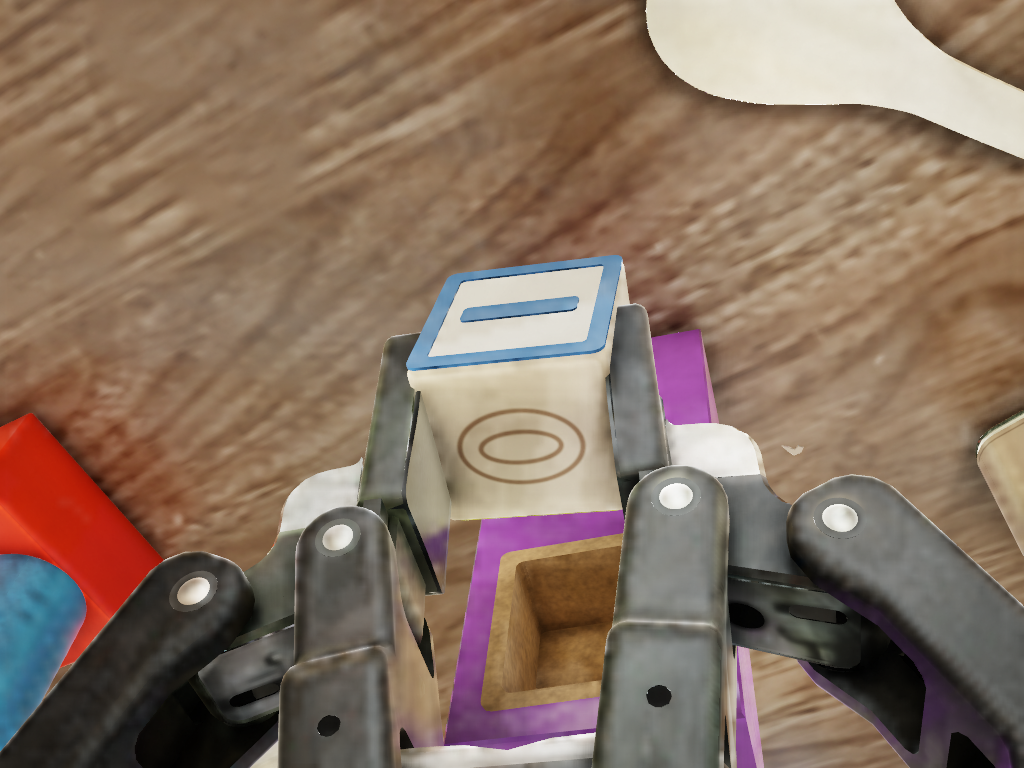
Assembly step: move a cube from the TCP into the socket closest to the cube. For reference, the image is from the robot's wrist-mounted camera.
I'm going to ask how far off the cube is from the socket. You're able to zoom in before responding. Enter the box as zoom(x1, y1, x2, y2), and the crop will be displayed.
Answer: zoom(330, 218, 880, 768)
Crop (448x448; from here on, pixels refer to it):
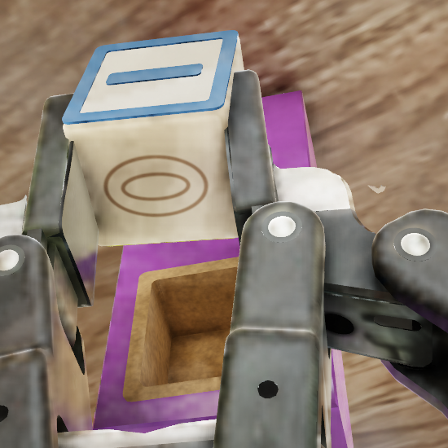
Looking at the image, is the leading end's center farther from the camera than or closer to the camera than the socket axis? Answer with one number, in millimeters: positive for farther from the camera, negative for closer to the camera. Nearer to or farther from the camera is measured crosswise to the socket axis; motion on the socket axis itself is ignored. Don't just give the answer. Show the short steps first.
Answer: Leading end at (180, 200), socket at (216, 319)
Gap along the axis ≈ 24.0 mm
Pushed straight in, it lands at (206, 285)
Its miss has a component of 35.6 px farther from the camera
Scale that way ≈ 3.18 px/mm
Offset = 35.6 / 3.18 = 11.2 mm
Answer: 11.2
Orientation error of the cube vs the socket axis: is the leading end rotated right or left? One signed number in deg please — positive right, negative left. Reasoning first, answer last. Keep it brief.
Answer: Leading end at (180, 200)
30 mm back along its center line: (152, 73)
If it were straight, that would be at (142, 75)
The difference has a component of 9.5 px right
At about 5.3 px/mm, that's 9.5 / 5.3 = 1.8 mm
Its tail end leans asin(1.8 / 30) = 3° that way, so its leading end points left
Answer: -3
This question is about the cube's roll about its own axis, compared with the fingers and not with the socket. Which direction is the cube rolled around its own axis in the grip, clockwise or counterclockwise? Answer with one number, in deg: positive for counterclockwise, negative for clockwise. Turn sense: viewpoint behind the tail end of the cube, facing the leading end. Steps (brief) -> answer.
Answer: Across its leading end, its midline runs from (112, 203) to (251, 196)
Square in the fingers, that would run from (111, 209) to (251, 190)
So it's rolled about 8° clockwise
Answer: -8
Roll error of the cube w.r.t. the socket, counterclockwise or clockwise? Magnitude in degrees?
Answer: 5 deg clockwise
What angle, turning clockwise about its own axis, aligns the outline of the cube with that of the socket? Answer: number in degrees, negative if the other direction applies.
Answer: -5
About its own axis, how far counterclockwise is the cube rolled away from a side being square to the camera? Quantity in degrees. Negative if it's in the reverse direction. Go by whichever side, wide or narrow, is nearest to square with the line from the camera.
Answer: -16
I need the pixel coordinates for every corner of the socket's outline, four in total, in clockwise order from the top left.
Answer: (152, 278), (285, 259), (293, 369), (138, 387)
